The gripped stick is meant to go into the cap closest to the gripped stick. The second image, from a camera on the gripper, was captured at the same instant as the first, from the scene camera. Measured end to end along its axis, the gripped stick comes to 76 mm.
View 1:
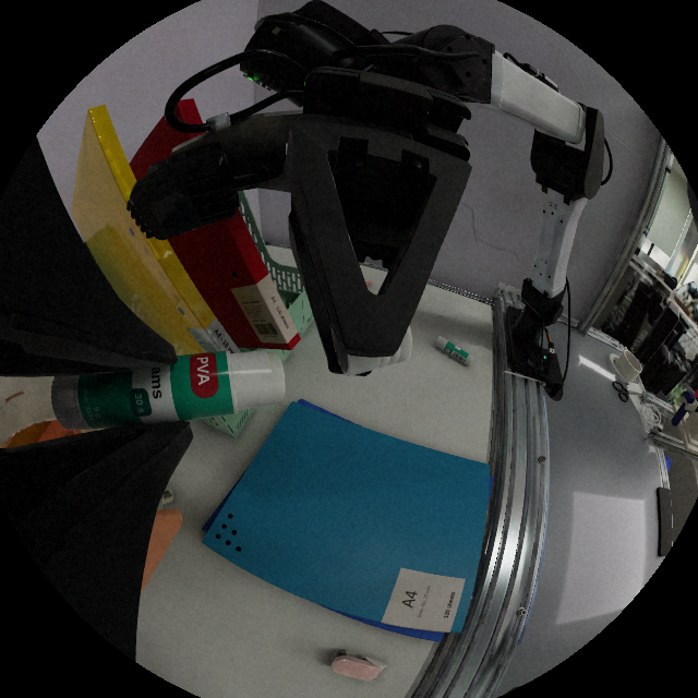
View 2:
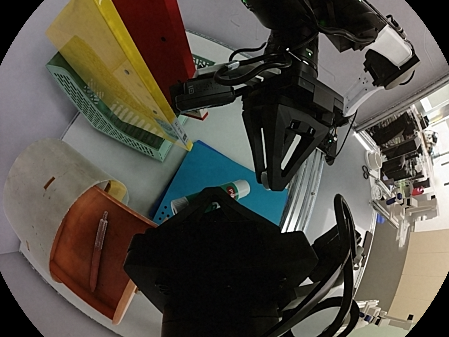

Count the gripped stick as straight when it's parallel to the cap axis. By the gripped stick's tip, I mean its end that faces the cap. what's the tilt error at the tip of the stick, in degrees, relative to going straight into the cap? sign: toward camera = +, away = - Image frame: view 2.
-16°
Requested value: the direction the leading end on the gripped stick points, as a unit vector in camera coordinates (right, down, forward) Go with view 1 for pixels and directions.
[0.88, -0.10, 0.47]
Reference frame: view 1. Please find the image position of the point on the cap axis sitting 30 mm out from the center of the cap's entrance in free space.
(243, 367)
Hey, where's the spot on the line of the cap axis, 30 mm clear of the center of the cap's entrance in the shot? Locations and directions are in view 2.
(238, 188)
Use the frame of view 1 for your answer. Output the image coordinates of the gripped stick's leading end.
(279, 376)
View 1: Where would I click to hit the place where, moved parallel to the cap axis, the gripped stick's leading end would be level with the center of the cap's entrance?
(339, 361)
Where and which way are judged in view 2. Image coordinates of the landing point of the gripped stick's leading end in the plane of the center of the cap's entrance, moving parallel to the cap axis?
(262, 182)
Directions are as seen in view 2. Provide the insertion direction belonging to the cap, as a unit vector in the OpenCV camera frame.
[0.95, -0.21, 0.25]
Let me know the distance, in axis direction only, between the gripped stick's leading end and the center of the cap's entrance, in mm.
20.1 mm
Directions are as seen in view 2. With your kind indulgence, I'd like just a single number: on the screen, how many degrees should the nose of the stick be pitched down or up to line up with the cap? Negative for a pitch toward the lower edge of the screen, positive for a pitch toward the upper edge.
-5°
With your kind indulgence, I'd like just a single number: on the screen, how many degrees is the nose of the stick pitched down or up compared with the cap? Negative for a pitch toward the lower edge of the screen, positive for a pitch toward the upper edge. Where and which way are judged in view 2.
+5°
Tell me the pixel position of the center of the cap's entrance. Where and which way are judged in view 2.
(265, 181)
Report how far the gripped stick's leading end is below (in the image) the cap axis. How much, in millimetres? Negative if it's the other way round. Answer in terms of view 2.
0.3
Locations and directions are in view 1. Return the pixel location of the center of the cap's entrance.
(339, 345)
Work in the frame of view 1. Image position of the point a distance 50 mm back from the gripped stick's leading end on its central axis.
(127, 393)
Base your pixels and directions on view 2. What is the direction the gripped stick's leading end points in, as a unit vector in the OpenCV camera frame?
[0.83, -0.23, 0.51]
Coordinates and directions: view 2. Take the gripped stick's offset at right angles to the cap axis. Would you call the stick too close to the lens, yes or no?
No
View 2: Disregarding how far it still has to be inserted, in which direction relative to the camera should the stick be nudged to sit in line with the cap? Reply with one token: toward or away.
toward
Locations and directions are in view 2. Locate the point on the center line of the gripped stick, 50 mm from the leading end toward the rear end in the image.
(201, 202)
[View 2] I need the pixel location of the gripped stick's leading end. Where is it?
(245, 186)
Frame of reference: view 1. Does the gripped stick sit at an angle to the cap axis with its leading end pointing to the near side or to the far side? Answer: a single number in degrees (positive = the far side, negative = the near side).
15
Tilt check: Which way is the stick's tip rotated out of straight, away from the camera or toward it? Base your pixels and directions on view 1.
The tip is rotated 15° away from the camera.
